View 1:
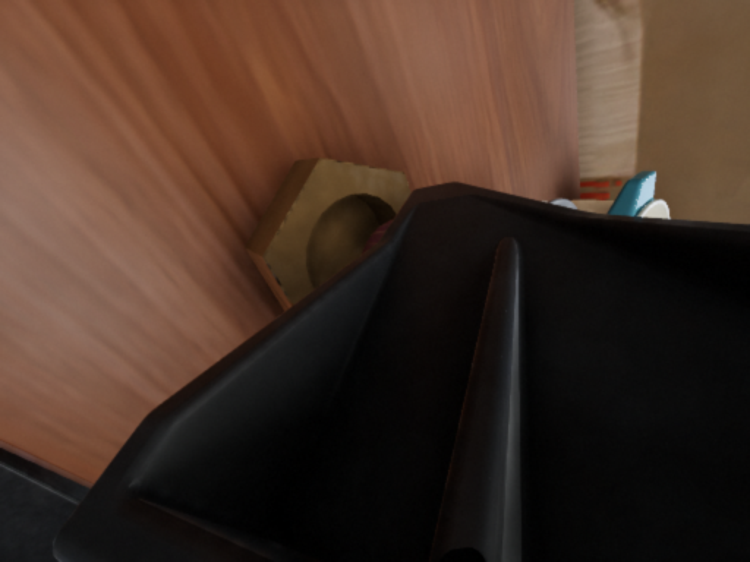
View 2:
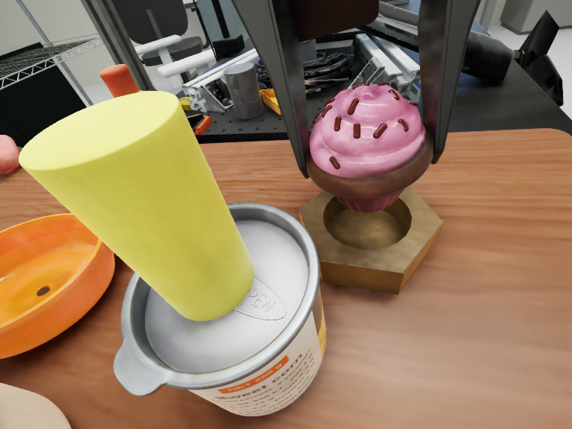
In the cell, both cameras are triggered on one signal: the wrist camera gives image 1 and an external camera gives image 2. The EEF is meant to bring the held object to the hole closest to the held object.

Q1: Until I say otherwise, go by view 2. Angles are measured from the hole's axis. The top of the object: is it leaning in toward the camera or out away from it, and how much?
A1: In toward the camera, 4.5 degrees
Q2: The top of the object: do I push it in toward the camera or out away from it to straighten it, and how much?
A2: Out away from the camera, 4.5 degrees
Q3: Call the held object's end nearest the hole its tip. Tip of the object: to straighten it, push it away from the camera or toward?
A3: Toward
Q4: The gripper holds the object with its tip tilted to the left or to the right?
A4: The tip is tilted to the right.
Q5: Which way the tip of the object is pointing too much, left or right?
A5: It points too much to the right.
